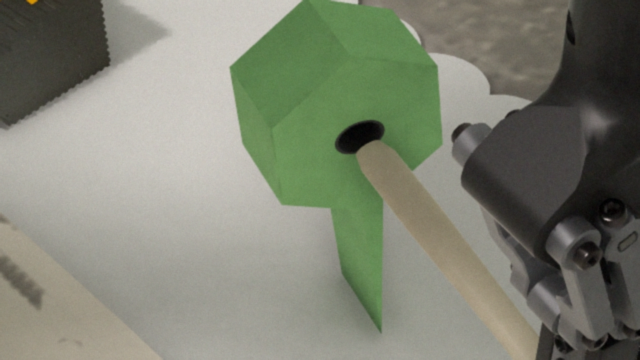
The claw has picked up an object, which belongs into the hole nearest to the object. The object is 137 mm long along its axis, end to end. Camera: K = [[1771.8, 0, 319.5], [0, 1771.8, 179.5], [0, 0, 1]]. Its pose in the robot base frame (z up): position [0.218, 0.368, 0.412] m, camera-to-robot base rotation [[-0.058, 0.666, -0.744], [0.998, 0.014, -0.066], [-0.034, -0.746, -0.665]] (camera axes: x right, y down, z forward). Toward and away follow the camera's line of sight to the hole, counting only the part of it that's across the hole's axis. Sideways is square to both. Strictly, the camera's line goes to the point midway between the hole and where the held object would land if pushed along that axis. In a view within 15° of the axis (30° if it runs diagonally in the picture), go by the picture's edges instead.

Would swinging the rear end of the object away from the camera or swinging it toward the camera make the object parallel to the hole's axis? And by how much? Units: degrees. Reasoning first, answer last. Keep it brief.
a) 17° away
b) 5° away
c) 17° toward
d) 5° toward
If it were straight, the object would be seen about 46° from end-on
It's seen about 63° from end-on
Its rear end leans 63 - 46 = 17° away from the camera, so its leading end points toward the camera
Answer: c

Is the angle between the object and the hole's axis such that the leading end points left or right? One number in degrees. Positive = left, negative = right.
2

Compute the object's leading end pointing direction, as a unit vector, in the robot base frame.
[-0.78, -0.58, 0.25]

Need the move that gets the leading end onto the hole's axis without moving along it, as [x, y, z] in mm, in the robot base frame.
[0.1, -0.3, 0.4]

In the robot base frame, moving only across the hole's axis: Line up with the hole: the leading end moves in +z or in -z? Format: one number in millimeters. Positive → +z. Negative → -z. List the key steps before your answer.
Move right ≈ -0.1 mm, along [-0.41, 0.80, 0.43]
Move away from the camera ≈ -0.5 mm, along [-0.20, 0.38, -0.90]
z: -0.1 × 0.43 + -0.5 × -0.9 = 0.4 mm
Answer: 0.4

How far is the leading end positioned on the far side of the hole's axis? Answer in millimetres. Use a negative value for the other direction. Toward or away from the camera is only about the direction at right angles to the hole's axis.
0.5

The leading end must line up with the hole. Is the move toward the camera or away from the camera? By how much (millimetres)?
toward, 0.5 mm
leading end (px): (366, 146)
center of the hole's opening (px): (359, 137)
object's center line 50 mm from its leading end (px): (469, 276)
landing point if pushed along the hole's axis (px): (360, 138)
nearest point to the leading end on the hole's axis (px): (365, 145)
